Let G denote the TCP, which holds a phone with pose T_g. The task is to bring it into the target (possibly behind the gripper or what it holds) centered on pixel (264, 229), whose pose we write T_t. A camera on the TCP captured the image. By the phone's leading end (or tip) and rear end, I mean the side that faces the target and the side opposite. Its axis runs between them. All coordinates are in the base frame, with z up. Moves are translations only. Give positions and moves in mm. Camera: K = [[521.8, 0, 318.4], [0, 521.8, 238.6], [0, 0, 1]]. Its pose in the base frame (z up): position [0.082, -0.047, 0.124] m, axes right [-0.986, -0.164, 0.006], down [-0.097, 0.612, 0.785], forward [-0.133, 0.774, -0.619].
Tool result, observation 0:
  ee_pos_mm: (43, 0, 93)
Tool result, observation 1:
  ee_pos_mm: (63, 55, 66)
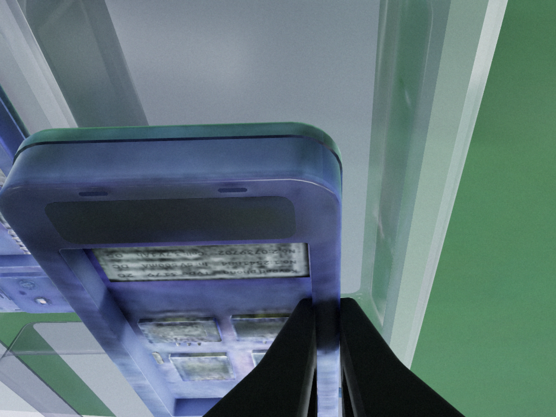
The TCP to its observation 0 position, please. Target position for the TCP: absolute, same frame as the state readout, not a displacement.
(43, 0, 93)

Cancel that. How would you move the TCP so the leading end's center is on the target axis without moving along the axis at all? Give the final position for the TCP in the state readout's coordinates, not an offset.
(59, 60, 66)
